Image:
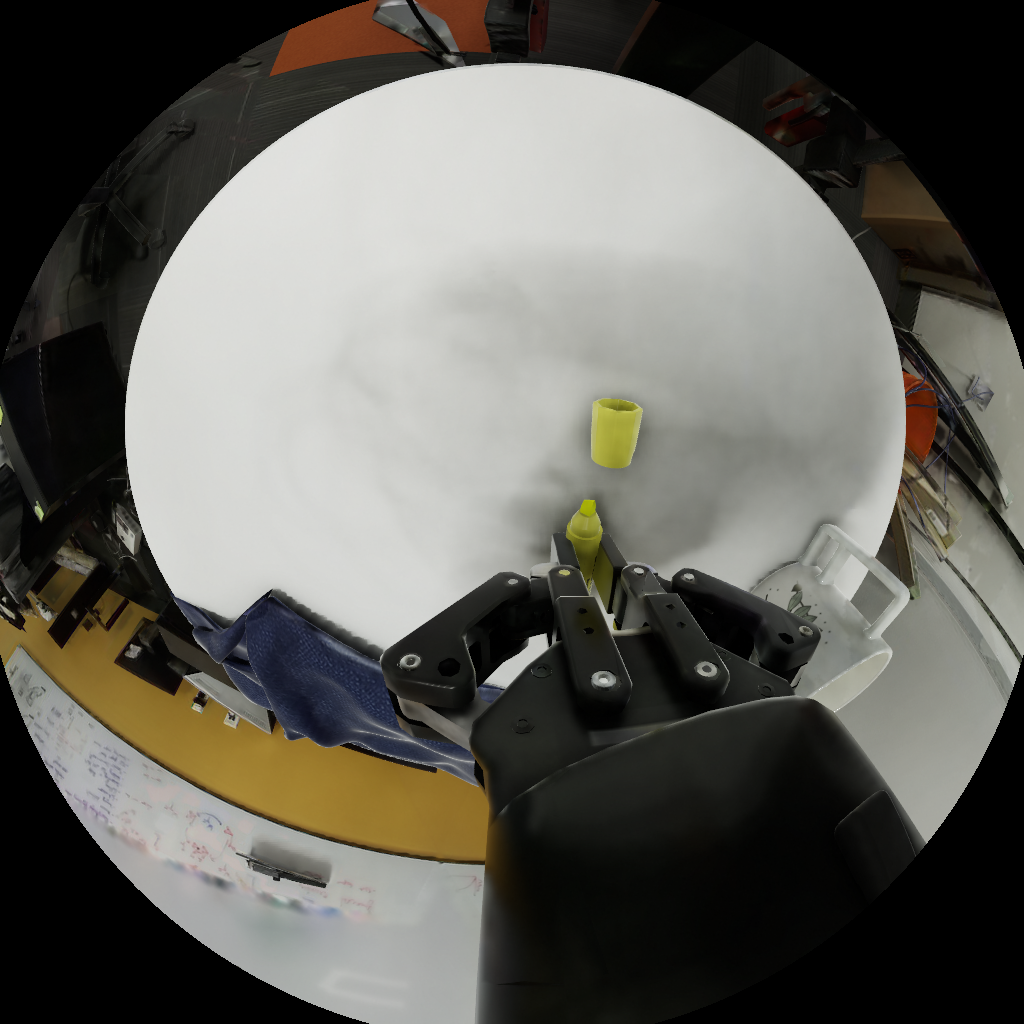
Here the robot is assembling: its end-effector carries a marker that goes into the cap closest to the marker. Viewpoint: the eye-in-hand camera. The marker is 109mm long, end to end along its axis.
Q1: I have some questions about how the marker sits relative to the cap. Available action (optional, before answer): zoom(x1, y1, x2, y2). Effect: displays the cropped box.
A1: zoom(510, 400, 670, 560)
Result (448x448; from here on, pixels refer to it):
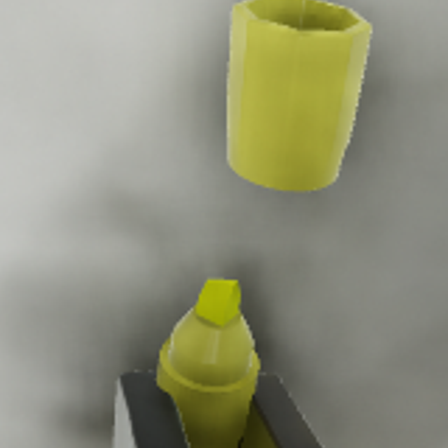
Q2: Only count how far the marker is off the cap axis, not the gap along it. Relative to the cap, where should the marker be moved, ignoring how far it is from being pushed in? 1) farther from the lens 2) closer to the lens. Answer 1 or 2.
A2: 1
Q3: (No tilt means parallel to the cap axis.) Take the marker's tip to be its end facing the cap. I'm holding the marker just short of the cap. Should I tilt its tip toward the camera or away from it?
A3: Away from the camera.
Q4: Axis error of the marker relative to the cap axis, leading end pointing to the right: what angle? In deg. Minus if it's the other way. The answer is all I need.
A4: 1
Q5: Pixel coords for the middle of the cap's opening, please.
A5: [282, 166]
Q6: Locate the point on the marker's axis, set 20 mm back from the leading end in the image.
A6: [209, 380]
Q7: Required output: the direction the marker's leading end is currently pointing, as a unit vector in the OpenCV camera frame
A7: [0.00, -0.80, -0.60]
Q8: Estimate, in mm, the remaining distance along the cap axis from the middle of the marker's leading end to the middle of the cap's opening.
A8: 16.3 mm
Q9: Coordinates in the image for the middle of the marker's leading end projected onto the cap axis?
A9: [268, 263]
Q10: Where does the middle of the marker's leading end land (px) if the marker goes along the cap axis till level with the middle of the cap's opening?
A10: [238, 178]
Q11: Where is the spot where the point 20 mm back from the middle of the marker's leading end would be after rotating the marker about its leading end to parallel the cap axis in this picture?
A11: [210, 384]
